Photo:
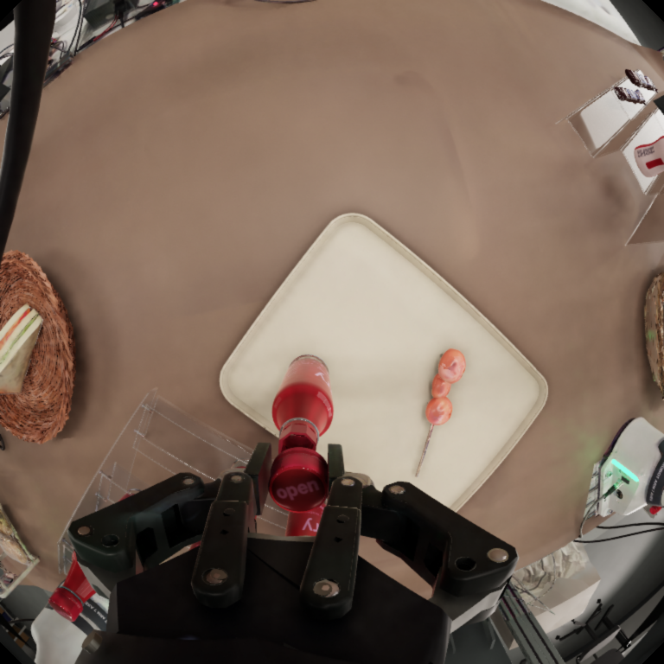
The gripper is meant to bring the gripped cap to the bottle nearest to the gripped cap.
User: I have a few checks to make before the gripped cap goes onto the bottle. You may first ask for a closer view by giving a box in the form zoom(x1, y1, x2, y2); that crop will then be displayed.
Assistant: zoom(230, 390, 340, 500)
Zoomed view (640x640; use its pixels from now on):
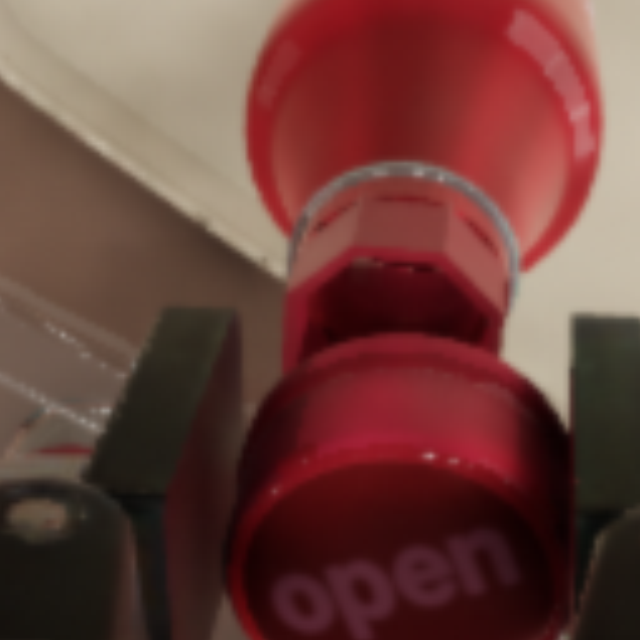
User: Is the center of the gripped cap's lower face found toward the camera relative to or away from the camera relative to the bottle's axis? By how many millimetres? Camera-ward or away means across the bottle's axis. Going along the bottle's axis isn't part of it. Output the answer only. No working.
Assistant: Toward, 3.0 mm
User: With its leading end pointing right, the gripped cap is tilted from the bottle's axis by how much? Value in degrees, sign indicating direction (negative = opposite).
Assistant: 0
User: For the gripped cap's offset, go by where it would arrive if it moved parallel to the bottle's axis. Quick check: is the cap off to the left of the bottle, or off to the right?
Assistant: It's off to the right.
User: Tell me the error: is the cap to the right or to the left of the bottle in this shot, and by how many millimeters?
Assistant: To the right, 3.2 millimeters
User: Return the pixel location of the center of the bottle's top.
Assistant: (391, 345)
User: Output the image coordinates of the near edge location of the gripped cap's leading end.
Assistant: (428, 334)
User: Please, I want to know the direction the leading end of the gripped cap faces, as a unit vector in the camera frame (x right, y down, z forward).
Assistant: [-0.04, -0.09, 1.00]
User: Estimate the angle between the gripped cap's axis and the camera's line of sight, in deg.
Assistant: 31°
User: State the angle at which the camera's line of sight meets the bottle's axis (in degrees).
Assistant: 28°
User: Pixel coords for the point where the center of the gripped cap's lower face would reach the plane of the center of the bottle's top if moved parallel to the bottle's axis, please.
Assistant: (425, 324)
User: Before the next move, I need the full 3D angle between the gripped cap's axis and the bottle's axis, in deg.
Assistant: 1°
